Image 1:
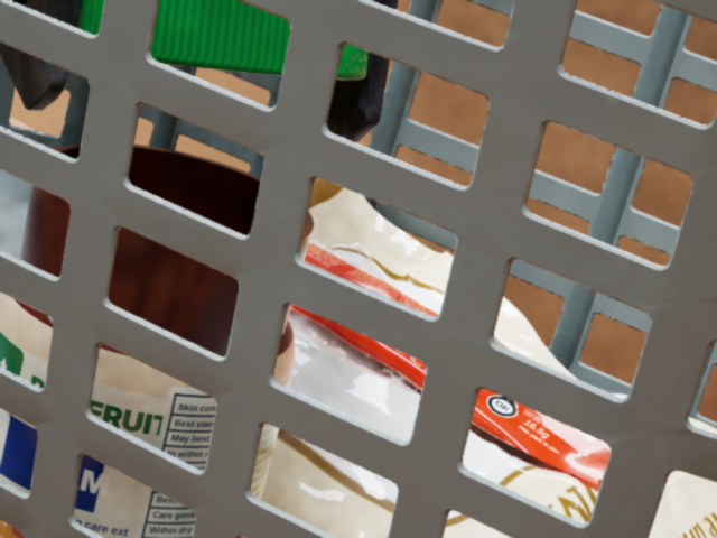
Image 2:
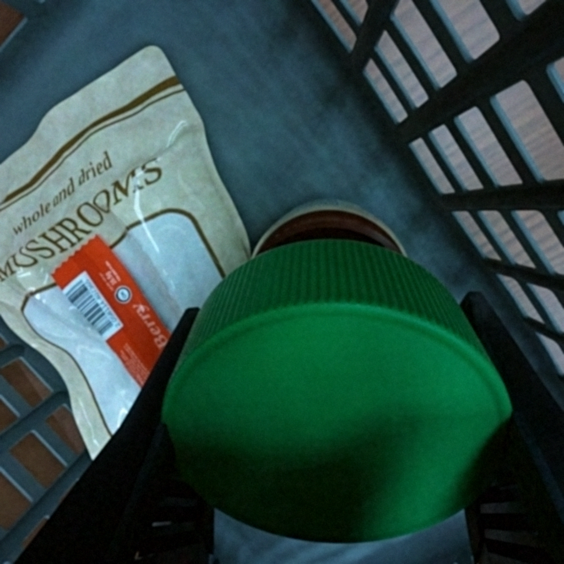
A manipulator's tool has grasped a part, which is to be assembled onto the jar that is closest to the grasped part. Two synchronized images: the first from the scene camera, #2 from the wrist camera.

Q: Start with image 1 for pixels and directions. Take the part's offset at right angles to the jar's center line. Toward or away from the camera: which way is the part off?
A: Away from the camera
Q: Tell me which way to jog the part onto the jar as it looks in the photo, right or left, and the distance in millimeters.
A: Right, 1.1 millimeters
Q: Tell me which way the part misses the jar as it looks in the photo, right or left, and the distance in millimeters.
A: Left, 1.1 millimeters
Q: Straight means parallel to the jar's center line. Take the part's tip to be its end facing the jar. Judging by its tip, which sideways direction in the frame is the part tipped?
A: Right
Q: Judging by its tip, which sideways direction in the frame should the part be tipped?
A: Left
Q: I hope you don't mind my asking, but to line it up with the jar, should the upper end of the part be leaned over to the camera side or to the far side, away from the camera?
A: Camera side
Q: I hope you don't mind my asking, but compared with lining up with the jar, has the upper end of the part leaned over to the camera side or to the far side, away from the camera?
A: Far side
